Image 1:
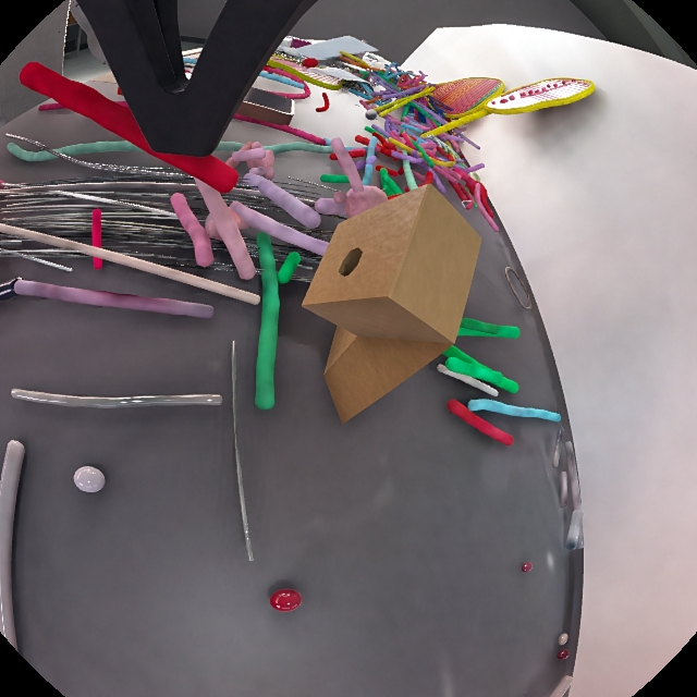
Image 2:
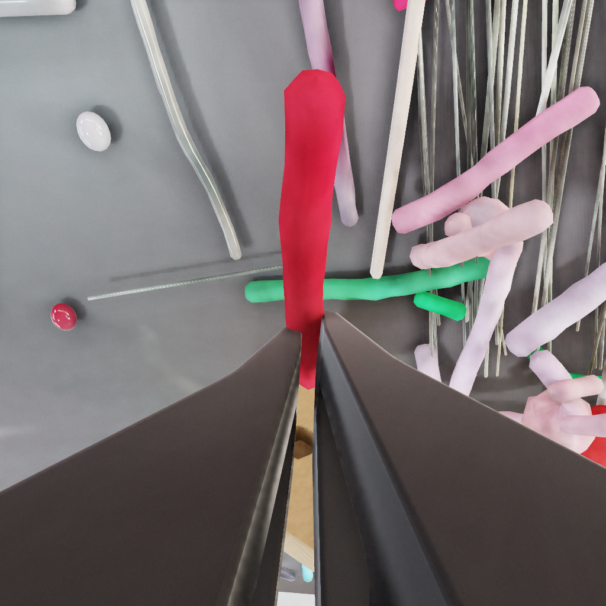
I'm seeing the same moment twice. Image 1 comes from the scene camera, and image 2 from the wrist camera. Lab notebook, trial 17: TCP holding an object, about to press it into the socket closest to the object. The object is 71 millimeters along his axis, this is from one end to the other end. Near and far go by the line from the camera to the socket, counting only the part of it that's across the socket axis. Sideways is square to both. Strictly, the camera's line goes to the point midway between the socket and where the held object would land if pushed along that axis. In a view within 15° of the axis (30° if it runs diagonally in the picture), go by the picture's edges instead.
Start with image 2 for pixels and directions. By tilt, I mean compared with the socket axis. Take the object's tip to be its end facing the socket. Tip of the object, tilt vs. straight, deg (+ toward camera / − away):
-4°
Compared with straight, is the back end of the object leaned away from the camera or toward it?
Toward the camera
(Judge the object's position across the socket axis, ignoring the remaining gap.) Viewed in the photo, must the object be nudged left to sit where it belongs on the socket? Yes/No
Yes
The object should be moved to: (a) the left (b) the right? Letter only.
a
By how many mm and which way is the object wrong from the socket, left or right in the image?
2.0 mm right
